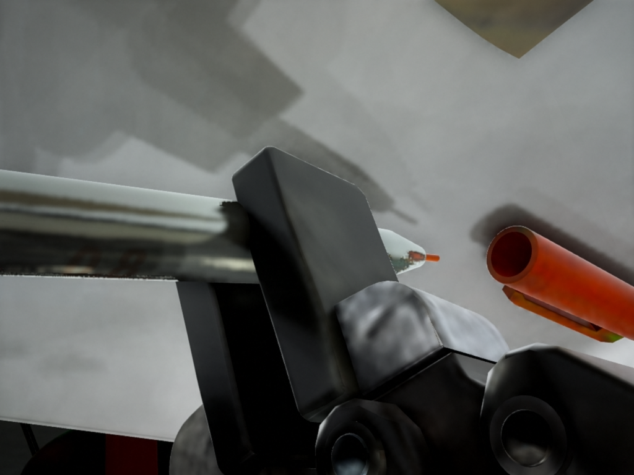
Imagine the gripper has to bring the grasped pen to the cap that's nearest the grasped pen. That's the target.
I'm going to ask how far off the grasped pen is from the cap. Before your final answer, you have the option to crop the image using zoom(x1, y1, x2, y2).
zoom(350, 140, 580, 370)
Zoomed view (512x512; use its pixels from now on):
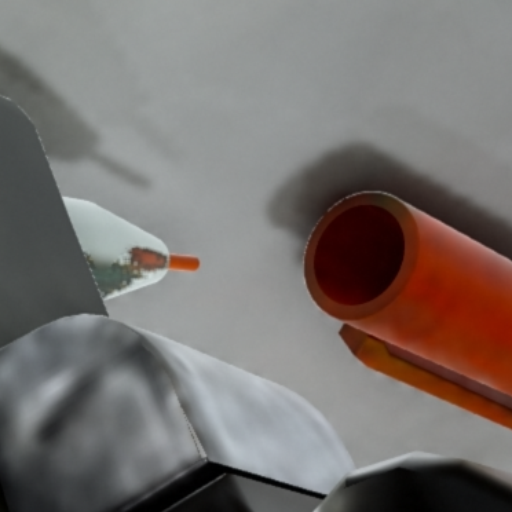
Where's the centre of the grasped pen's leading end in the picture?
(192,263)
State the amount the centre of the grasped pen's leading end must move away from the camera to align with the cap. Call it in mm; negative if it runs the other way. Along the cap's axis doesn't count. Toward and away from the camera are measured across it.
-4.3
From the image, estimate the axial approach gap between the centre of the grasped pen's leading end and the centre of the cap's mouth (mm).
14.9
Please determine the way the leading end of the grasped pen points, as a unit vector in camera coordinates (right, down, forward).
[0.59, 0.06, 0.80]
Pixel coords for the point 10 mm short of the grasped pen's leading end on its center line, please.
(137,259)
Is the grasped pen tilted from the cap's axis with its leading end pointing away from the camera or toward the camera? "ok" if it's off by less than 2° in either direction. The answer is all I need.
away
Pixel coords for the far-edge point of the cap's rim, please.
(319,237)
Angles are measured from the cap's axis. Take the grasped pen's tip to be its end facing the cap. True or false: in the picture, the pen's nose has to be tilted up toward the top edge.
False
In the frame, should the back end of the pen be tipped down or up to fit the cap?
up
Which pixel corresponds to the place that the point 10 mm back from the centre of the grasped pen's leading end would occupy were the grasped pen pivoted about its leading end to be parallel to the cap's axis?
(119,231)
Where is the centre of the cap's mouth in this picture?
(358,254)
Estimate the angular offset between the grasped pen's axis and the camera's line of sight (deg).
27.5
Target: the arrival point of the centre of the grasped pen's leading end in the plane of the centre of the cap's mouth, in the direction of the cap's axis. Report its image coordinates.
(291,307)
